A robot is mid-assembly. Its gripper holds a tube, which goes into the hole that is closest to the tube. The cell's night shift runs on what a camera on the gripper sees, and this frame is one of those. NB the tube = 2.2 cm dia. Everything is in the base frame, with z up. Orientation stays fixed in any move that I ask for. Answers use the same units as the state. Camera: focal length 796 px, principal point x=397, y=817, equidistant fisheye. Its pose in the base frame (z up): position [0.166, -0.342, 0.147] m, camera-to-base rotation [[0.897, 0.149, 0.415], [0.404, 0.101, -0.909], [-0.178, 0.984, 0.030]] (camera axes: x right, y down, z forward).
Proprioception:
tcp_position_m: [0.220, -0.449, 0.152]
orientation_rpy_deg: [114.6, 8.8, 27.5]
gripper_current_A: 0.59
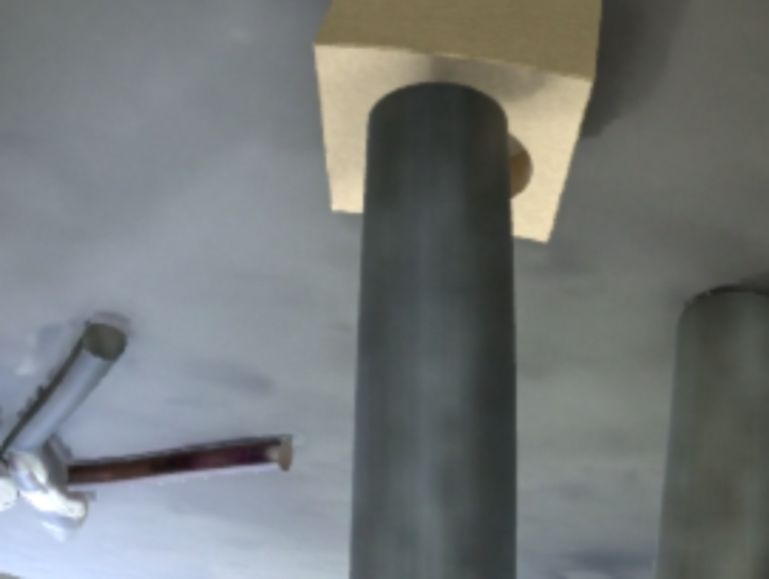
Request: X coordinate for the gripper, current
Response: 0.220 m
